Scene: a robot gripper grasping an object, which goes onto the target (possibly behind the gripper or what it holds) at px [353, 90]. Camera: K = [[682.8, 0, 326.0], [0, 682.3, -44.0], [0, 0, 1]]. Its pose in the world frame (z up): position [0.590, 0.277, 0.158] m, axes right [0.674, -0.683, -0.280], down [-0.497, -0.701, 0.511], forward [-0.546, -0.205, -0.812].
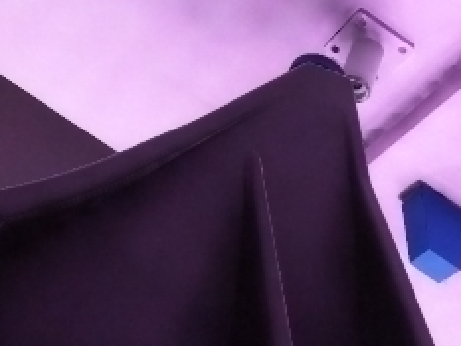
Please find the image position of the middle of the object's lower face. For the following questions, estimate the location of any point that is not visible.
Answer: [319, 76]

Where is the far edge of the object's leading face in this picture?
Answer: [311, 97]

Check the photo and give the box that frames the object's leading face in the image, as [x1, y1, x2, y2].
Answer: [290, 52, 348, 100]

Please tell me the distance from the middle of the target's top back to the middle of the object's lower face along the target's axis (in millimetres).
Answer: 2

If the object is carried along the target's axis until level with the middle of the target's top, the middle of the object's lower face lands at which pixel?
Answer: [321, 70]

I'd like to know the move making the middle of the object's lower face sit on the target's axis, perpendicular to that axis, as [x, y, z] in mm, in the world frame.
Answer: [2.4, -8.4, 0.0]

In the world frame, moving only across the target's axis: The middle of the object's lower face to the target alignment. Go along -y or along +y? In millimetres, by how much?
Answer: 8 mm -y

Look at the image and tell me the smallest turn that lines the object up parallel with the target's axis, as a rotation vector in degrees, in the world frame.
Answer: [1, -1, 0]

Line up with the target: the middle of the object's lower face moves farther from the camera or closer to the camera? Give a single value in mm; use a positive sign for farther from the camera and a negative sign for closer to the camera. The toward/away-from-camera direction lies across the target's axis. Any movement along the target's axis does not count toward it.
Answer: 2
